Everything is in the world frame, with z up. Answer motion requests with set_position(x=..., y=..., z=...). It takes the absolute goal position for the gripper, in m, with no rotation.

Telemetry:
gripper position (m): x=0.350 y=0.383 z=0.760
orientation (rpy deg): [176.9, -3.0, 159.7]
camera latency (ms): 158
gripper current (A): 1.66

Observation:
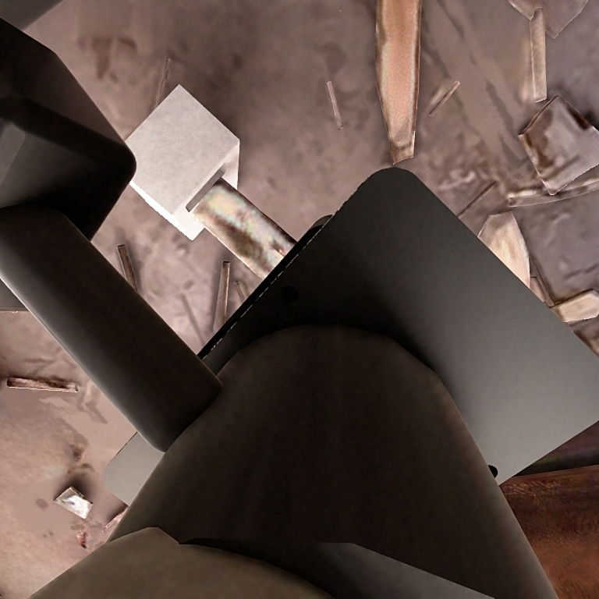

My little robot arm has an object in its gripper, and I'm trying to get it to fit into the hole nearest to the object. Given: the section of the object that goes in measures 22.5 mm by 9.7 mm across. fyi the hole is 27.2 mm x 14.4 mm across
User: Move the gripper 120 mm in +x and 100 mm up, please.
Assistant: set_position(x=0.470, y=0.383, z=0.860)

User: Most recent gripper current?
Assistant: 1.66 A
